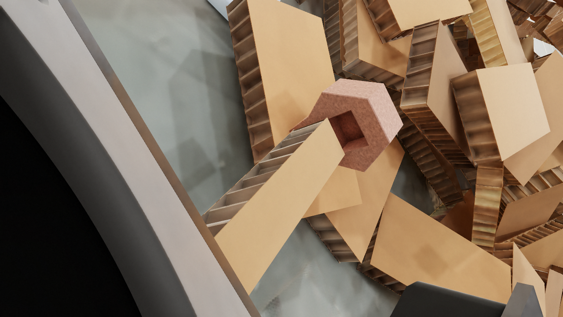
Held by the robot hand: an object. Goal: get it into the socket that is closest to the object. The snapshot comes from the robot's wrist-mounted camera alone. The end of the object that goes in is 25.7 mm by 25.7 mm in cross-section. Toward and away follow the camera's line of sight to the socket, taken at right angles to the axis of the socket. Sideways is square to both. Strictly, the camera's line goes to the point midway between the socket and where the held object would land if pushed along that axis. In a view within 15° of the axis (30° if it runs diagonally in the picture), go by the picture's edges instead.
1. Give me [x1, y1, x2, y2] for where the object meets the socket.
[210, 50, 410, 250]
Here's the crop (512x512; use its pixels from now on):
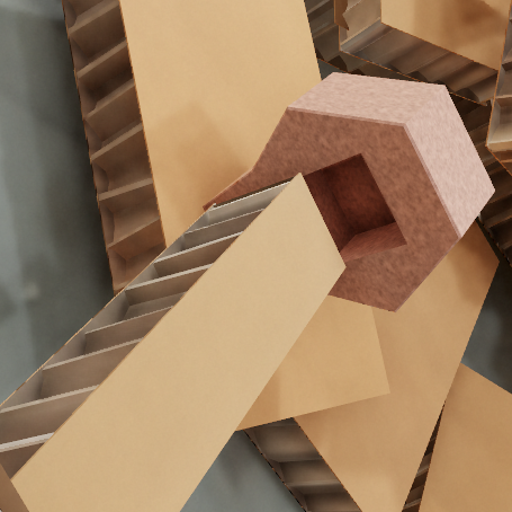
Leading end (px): (278, 234)
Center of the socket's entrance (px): (342, 213)
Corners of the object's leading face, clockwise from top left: (213, 203), (300, 172), (346, 267), (258, 290)
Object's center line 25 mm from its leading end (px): (236, 283)
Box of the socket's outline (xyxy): [280, 153, 407, 268]
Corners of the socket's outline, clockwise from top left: (280, 184), (360, 153), (407, 243), (325, 268)
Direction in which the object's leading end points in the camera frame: [0.46, -0.47, 0.75]
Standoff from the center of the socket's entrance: 0.0241 m
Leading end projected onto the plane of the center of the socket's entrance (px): (321, 193)
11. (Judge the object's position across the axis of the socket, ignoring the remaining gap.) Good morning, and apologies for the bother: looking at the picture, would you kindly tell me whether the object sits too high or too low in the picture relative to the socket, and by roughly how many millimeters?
Too high, by 7.6 mm
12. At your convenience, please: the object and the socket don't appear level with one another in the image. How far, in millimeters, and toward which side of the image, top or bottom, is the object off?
Toward the top, 7.6 mm
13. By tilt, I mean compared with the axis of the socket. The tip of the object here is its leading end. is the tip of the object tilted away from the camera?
yes
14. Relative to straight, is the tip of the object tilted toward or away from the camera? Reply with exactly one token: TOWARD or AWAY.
AWAY
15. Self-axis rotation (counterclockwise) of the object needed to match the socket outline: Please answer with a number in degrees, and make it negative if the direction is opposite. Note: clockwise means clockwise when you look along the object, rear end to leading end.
3
